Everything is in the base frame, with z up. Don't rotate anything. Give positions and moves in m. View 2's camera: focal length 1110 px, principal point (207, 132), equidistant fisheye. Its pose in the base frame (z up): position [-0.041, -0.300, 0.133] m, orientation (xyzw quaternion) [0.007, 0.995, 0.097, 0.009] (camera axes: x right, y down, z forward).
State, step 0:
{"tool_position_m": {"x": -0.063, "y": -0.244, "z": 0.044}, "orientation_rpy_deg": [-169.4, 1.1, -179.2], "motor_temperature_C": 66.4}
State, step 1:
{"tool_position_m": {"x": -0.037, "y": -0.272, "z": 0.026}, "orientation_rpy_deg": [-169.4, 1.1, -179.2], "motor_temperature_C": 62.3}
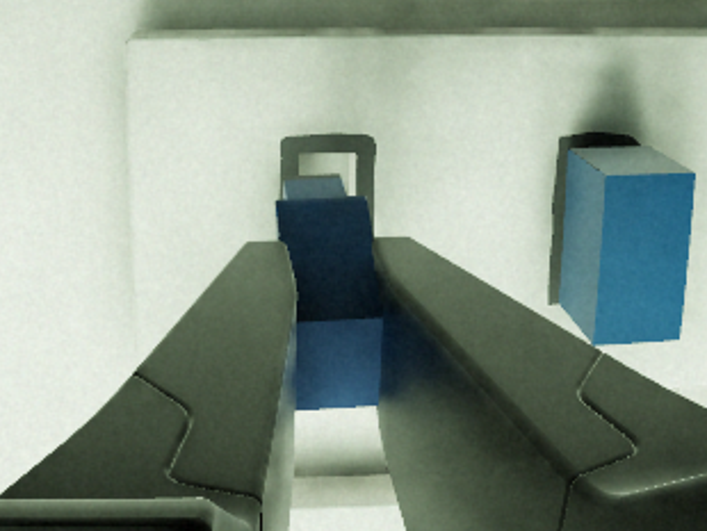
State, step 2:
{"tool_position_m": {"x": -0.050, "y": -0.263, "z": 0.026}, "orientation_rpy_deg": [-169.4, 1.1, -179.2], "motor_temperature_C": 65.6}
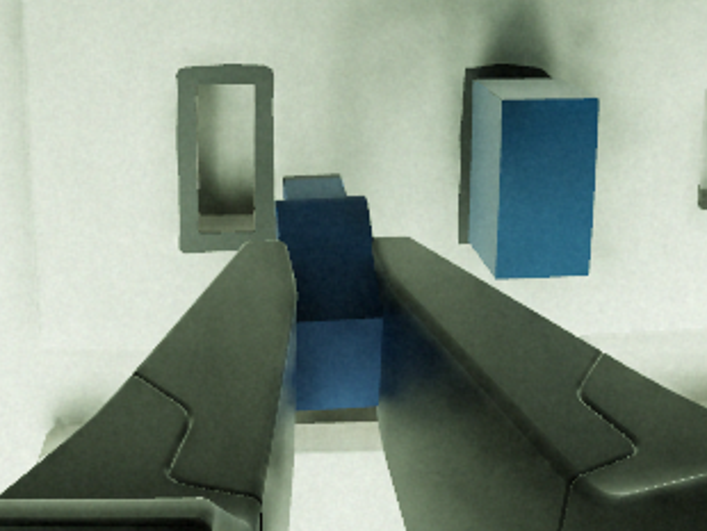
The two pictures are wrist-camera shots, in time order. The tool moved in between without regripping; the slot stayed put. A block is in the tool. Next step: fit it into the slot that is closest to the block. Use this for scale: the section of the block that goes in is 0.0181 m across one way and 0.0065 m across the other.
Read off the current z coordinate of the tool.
0.026

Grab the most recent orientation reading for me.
[-169.4, 1.1, -179.2]

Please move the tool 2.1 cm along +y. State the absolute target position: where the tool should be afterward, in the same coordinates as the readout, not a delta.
{"x": -0.050, "y": -0.242, "z": 0.026}
